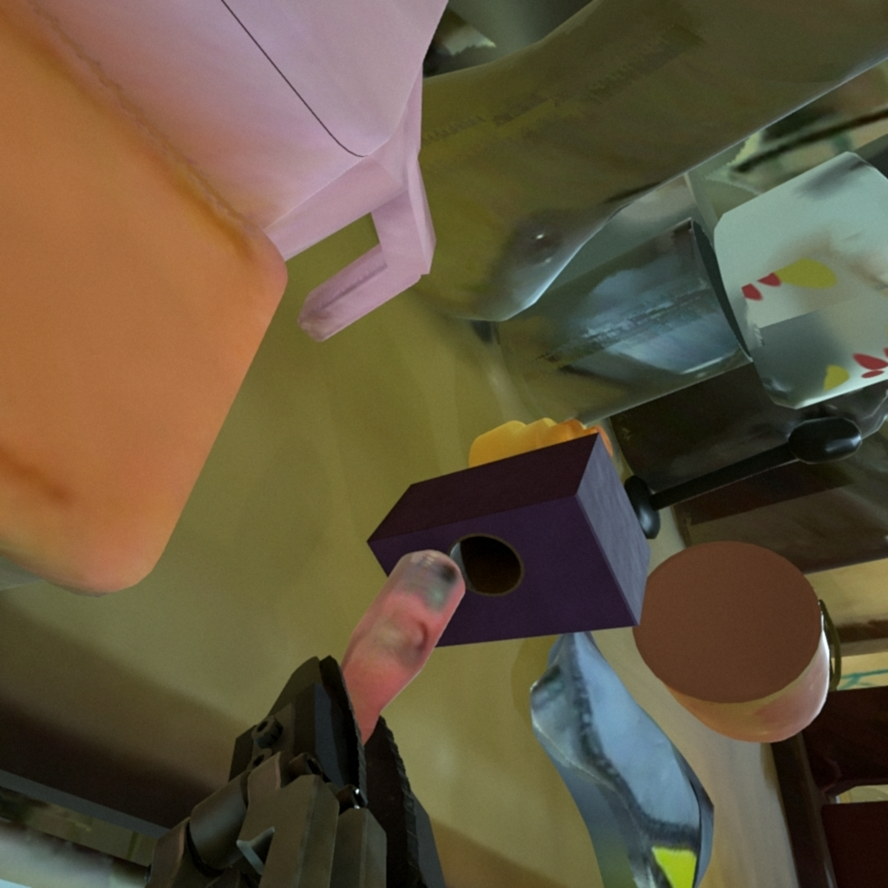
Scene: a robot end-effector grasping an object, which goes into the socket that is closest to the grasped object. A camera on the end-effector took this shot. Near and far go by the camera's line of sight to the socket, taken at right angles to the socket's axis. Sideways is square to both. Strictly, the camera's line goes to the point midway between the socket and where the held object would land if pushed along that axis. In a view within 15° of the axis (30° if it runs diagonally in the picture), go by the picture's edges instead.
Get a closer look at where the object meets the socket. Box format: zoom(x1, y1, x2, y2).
zoom(210, 360, 610, 760)
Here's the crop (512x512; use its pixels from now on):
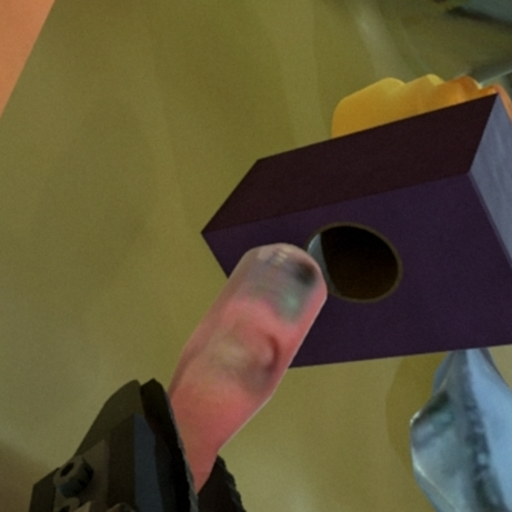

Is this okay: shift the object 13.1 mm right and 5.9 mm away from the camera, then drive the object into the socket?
Not yet. Tilt the object's rear end 9° towards the camera, pivoting on its leading end. Then make that move, and guide it straight in.

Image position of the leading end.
[292, 265]

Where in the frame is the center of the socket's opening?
[352, 263]

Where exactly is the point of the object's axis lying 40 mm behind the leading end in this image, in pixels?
[208, 400]

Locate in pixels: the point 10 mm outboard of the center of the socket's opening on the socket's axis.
[340, 288]

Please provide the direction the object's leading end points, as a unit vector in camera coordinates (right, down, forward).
[0.43, -0.57, 0.70]

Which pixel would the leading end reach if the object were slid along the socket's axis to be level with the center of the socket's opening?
[316, 224]

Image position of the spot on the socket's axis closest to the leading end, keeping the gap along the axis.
[331, 307]
